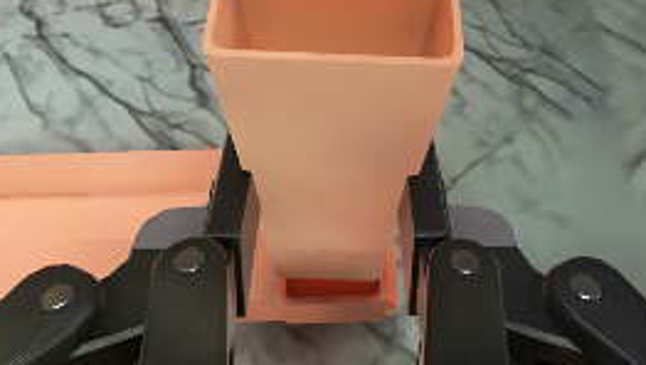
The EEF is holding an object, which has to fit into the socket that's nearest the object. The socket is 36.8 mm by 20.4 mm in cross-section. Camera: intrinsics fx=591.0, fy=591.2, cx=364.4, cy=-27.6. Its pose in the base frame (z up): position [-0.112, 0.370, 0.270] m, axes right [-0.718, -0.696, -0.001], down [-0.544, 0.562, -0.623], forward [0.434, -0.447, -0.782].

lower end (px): (329, 248)
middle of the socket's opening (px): (330, 265)
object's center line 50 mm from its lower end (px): (330, 208)
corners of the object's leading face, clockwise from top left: (281, 217), (379, 220), (379, 280), (275, 277)
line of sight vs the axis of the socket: 13°
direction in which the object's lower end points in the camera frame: [-0.05, 0.60, 0.80]

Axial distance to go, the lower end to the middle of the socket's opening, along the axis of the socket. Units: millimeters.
Can't tell exactly from nearly end-on: about 0 to 21 mm. A look from the side would settle it.
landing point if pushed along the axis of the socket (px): (329, 251)
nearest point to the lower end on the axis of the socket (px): (329, 263)
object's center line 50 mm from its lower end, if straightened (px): (321, 203)

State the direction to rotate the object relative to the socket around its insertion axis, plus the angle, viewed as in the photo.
counterclockwise, 3°

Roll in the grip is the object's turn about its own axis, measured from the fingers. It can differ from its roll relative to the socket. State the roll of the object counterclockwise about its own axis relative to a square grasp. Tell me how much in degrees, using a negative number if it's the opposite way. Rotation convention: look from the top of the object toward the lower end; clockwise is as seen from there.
-2

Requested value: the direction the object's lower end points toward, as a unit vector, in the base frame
[0.06, 0.02, -1.00]

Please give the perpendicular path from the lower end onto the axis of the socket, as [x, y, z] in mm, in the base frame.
[-3.6, 3.3, 0.0]

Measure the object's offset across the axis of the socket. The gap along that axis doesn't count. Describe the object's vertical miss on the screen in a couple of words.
Too far up

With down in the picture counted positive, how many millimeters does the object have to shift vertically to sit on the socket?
4.9 mm

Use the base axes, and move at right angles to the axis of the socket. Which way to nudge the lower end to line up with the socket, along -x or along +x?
-x

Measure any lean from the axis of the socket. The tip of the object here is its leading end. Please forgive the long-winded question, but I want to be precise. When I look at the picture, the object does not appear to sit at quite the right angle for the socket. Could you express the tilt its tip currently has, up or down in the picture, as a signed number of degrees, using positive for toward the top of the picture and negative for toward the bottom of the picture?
+2°

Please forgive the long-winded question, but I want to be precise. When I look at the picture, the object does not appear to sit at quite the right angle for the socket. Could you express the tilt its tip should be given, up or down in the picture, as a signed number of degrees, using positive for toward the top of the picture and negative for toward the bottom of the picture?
-2°

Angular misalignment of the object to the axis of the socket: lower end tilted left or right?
left

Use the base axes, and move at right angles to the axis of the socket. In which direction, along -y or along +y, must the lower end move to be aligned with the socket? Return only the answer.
+y
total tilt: 4°
